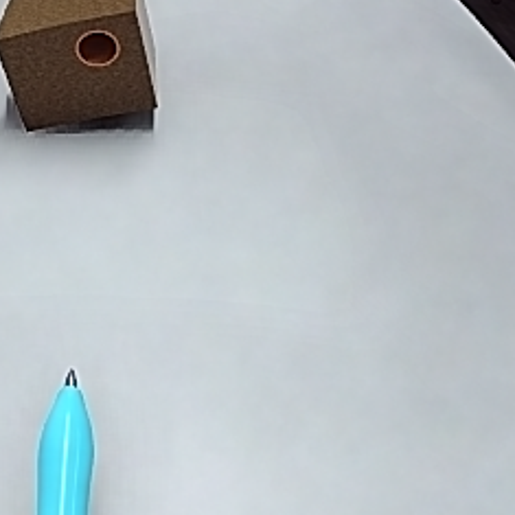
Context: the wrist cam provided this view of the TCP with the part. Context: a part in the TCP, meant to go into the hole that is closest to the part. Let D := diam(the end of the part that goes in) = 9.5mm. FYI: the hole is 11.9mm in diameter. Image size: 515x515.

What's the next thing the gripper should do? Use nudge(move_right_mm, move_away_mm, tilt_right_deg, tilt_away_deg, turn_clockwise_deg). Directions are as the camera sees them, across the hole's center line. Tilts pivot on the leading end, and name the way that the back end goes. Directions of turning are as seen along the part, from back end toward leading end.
nudge(-0.5, 0.0, 1, -8, 0)

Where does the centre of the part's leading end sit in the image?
(72, 369)

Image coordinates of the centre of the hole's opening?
(97, 48)

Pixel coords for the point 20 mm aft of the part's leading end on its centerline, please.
(64, 468)

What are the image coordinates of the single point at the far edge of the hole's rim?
(95, 64)

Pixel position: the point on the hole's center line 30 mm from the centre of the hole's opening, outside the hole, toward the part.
(93, 86)

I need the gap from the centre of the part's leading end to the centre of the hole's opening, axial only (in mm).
142.8 mm

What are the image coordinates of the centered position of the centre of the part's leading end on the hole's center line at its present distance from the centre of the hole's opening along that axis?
(69, 368)

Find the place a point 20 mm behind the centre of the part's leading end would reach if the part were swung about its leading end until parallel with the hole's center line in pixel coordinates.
(66, 460)

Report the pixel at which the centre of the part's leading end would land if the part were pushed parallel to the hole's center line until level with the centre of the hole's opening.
(99, 48)
